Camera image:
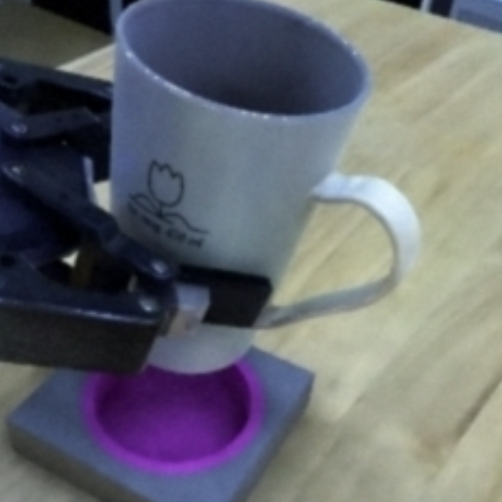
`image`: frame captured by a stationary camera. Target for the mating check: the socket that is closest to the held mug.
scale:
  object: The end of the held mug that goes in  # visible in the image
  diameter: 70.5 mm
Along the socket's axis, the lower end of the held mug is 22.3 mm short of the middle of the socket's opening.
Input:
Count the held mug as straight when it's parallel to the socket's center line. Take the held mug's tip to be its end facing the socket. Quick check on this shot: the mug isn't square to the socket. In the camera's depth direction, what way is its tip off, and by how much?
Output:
Away from the camera, 2°

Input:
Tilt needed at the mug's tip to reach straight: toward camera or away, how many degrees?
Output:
Toward, 2°

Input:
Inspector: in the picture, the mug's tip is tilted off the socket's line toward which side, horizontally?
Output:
Left

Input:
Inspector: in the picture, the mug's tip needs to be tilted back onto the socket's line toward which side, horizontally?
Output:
Right

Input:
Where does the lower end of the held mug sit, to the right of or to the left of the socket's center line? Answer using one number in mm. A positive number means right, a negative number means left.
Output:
3.3

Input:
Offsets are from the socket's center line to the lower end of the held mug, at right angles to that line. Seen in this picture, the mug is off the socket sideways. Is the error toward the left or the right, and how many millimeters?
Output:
Toward the right, 3.3 mm

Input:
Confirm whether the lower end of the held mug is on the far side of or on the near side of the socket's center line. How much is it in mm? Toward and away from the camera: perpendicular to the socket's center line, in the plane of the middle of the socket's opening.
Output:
28.4 mm to the far side

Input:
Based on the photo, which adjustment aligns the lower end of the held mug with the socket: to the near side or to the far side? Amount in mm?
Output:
28.4 mm to the near side
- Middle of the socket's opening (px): (172, 396)
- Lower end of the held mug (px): (181, 318)
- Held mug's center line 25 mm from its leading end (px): (191, 278)
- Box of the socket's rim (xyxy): [94, 340, 251, 462]
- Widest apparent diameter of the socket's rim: 158 px
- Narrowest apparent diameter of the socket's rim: 121 px
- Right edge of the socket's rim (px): (251, 398)
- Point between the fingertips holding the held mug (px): (261, 233)
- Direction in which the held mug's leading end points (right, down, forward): [-0.17, 0.65, 0.74]
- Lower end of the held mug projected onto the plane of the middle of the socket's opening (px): (180, 352)
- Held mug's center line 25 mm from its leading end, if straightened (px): (182, 276)
